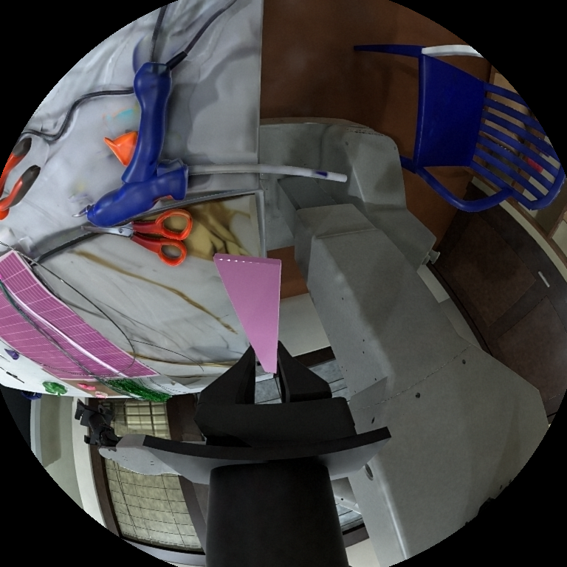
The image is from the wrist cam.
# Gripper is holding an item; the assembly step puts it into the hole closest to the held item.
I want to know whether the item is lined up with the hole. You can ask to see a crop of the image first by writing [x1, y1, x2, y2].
[230, 330, 330, 430]
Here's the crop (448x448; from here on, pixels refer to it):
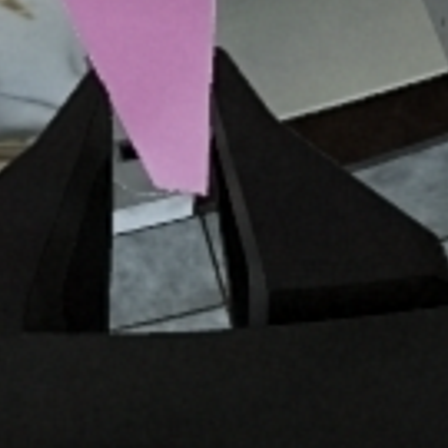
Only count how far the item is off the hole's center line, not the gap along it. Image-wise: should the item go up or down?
Up
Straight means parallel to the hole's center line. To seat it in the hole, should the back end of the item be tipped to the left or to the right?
right
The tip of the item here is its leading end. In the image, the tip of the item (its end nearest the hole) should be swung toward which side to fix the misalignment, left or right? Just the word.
left
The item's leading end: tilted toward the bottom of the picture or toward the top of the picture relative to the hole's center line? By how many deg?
Down, 5°
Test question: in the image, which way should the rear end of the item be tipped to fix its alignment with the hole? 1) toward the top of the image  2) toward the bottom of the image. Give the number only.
2
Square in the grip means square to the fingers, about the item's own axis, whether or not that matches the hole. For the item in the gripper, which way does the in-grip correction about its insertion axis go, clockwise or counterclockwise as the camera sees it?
counterclockwise
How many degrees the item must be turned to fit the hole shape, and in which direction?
21° counterclockwise
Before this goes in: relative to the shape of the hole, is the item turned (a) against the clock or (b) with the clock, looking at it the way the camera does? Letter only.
b
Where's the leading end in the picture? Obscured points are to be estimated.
x=181, y=188
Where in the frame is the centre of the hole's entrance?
x=150, y=145
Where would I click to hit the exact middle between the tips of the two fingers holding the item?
x=157, y=84
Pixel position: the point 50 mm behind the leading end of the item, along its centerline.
x=177, y=174
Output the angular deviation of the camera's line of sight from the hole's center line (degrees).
4°
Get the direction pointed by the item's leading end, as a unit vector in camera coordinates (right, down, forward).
[-0.04, 0.49, 0.87]
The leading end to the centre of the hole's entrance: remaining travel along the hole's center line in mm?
Can't tell exactly from nearly end-on: probably 10 to 50 mm. A look from the side would settle it.
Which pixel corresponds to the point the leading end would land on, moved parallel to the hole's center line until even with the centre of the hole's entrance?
x=180, y=189
